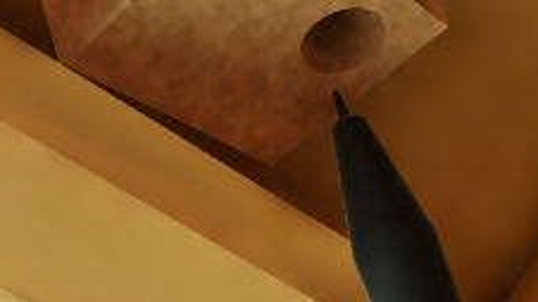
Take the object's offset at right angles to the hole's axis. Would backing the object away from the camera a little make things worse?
Yes
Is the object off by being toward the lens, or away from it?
Away from the lens, 2 mm.
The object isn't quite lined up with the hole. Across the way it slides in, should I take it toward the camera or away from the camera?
toward
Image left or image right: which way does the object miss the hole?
Image left
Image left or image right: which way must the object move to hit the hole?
Image right
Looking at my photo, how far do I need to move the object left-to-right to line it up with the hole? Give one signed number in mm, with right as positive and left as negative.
+3 mm
